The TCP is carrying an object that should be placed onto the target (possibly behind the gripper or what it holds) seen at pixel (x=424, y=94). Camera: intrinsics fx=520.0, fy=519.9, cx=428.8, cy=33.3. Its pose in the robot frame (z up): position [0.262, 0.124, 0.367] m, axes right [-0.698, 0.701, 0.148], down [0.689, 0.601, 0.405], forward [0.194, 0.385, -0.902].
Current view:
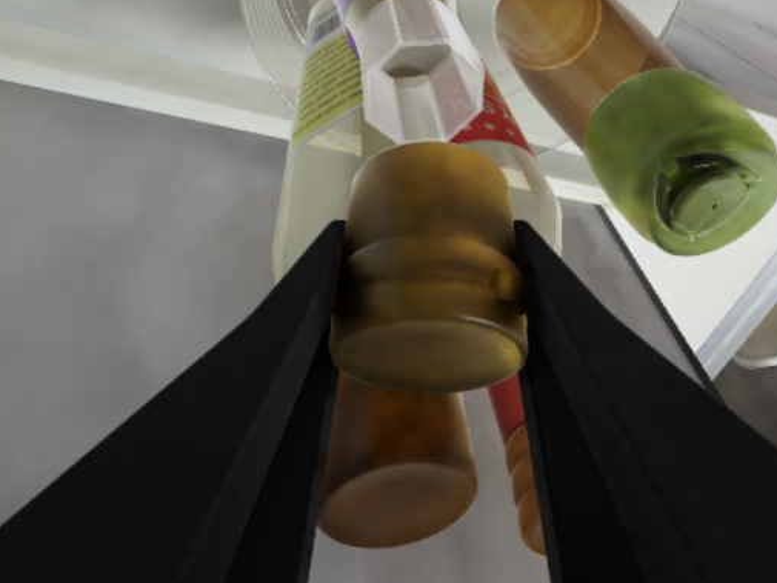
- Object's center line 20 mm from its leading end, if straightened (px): [447, 265]
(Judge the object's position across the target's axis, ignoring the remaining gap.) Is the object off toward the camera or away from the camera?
away from the camera
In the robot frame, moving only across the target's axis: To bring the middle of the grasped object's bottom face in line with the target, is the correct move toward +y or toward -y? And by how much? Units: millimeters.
12.7 mm -y
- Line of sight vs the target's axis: 32°
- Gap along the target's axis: 10.2 mm
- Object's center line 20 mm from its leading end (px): [429, 282]
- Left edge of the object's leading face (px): [354, 197]
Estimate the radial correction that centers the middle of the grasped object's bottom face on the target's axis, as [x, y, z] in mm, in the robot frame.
[-13.0, -12.7, 0.0]
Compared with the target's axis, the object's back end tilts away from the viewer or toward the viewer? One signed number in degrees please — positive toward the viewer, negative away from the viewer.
-12
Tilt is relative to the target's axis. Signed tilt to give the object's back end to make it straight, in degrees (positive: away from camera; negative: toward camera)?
-12°
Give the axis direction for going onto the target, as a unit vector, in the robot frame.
[0.00, 0.00, -1.00]
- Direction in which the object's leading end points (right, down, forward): [0.01, -0.61, 0.79]
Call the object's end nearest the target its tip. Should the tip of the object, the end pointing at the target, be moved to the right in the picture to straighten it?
No
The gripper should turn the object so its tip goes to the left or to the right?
So the tip goes to the left.
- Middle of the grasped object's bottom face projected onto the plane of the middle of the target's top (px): [423, 161]
